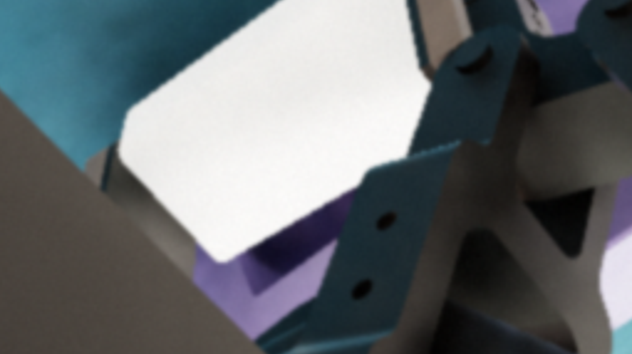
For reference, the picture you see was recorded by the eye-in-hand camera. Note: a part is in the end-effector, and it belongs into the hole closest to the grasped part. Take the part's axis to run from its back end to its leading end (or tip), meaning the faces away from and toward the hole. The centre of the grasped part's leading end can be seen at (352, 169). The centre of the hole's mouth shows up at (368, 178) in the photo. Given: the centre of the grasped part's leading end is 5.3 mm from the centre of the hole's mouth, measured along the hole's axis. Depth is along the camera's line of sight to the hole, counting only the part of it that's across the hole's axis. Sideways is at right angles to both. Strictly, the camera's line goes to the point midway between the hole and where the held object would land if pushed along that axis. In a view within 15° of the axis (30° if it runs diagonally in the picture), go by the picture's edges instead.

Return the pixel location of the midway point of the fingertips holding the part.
(290, 99)
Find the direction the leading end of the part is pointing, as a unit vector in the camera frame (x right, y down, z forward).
[0.61, 0.68, 0.40]
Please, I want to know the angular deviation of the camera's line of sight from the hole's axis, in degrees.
39.2°
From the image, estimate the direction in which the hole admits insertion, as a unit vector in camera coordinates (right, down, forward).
[0.58, 0.41, 0.70]
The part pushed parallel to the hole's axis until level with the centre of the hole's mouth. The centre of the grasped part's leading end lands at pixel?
(368, 181)
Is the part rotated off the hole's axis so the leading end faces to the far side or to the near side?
Near side
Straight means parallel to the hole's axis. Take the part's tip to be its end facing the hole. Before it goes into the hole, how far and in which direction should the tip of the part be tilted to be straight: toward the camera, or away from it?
21.1° away from the camera
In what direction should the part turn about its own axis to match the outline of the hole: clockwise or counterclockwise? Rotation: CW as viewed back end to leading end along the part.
Counterclockwise
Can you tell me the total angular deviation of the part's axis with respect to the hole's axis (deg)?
23.5°
